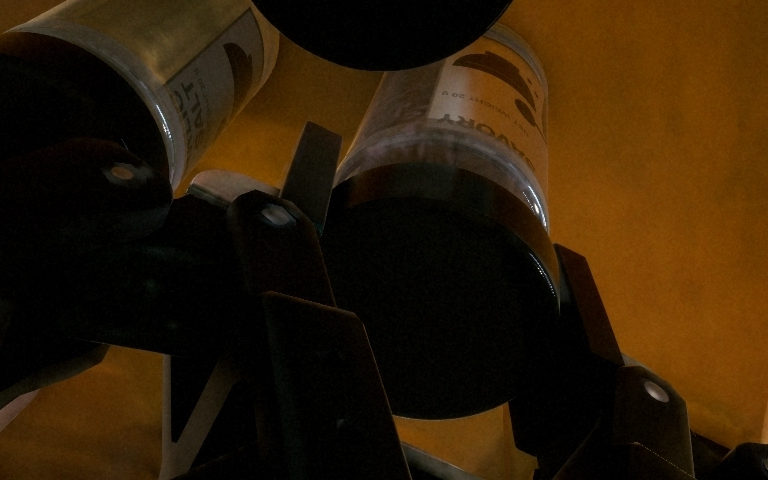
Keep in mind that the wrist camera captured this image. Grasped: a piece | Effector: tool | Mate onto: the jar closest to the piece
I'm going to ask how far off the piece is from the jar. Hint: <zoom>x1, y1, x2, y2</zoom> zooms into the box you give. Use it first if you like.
<zoom>210, 0, 680, 470</zoom>
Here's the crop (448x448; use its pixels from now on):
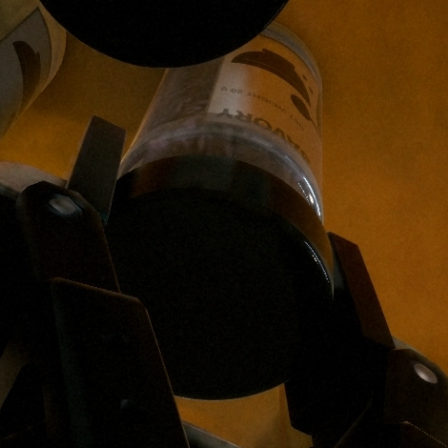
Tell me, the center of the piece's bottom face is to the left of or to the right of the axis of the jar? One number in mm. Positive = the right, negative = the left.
0.4
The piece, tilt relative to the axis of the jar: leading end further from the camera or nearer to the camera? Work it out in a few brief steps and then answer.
Leading end at [204, 264]
10 mm back along its center line: [197, 299]
If it were straight, that would be at [197, 297]
The difference has a component of 1.5 px further from the camera
At about 4.71 px/mm, that's 1.5 / 4.71 = 0.3 mm
Its back end leans asin(0.3 / 10) = 2° that way, so its leading end points nearer to the camera
So: nearer
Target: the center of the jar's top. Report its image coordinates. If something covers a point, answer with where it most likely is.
[210, 230]
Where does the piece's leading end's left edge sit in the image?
[82, 238]
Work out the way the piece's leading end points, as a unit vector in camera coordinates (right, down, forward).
[0.16, -0.55, 0.82]
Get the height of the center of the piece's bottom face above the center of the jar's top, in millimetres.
14.9 mm
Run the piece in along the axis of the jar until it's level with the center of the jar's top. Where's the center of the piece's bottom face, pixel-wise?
[214, 222]
